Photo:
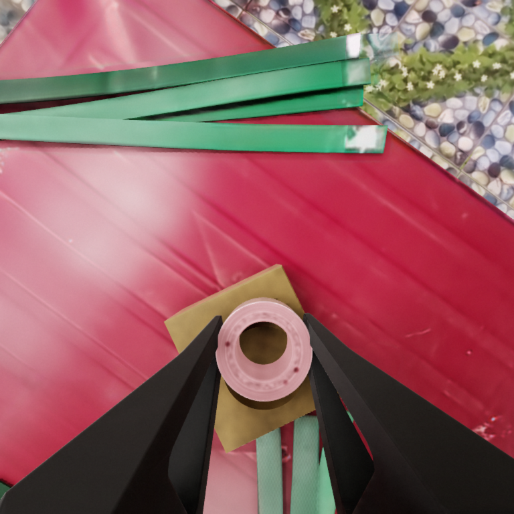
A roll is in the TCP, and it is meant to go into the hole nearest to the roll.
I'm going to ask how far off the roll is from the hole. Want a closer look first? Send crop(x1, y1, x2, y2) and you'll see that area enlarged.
crop(150, 170, 430, 450)
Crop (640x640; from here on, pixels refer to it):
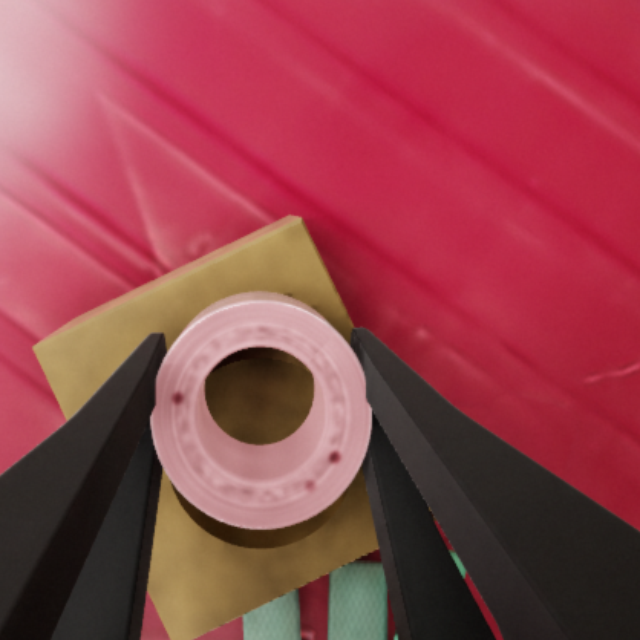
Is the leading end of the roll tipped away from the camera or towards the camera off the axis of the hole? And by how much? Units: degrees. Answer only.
away, 4°
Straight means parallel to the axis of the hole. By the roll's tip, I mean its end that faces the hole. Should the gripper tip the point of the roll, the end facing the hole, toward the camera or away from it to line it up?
Toward the camera
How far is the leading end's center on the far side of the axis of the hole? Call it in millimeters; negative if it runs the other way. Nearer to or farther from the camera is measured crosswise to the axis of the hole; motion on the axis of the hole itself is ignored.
-15.8
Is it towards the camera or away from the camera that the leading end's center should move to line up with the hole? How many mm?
away, 15.8 mm
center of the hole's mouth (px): (261,453)
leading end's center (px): (259,387)
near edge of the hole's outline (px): (253,358)
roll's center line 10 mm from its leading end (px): (260,401)
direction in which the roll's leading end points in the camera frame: [0.01, 0.08, 1.00]
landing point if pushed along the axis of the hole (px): (258,382)
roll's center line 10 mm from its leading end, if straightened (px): (261,405)
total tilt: 4°
